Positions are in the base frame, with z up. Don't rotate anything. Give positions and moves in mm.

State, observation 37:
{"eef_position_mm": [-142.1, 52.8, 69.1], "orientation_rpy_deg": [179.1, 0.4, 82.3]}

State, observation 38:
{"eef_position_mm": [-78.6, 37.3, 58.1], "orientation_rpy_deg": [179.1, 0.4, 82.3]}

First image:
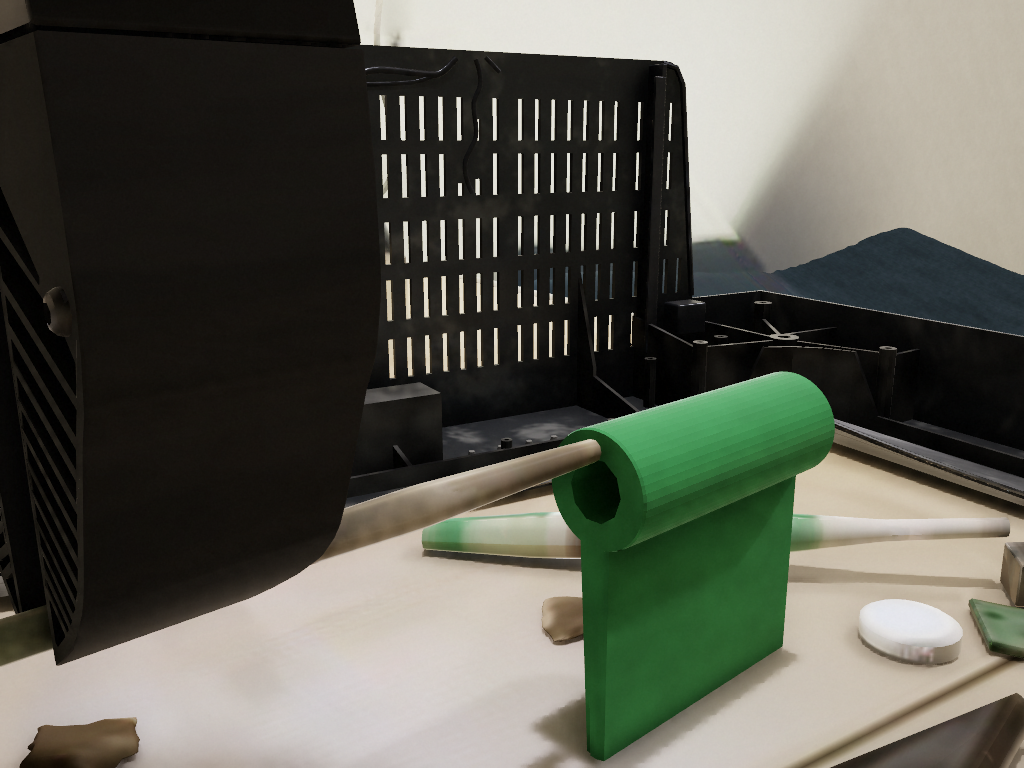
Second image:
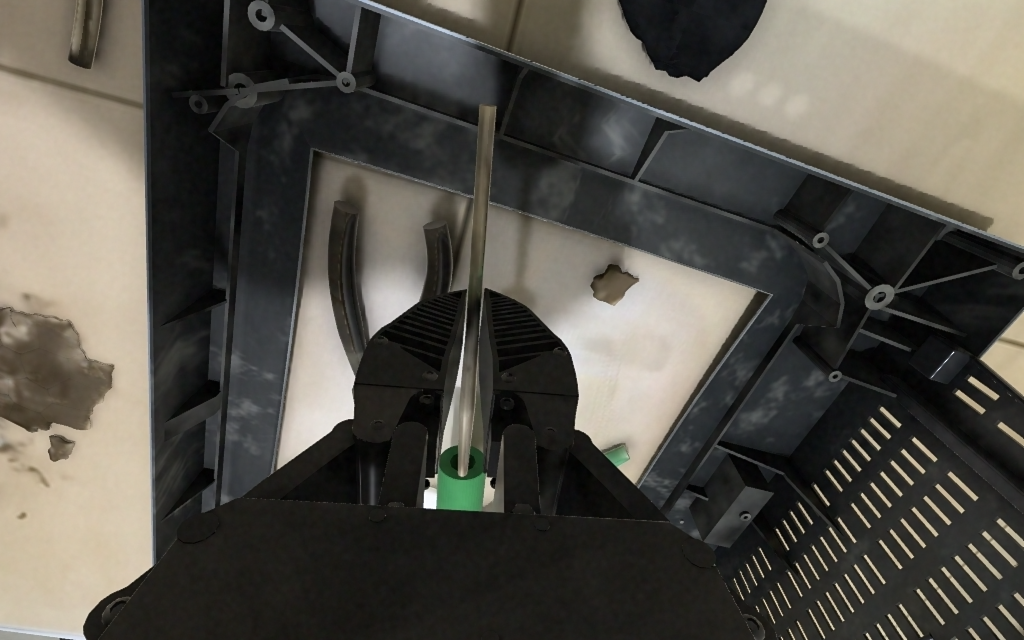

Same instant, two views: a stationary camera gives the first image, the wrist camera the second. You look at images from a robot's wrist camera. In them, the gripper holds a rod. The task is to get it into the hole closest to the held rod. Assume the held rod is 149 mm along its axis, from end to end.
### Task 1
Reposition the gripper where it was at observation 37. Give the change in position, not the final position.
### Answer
[-63.5, 15.5, 11.0]

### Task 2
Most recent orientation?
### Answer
[179.1, 0.4, 82.3]
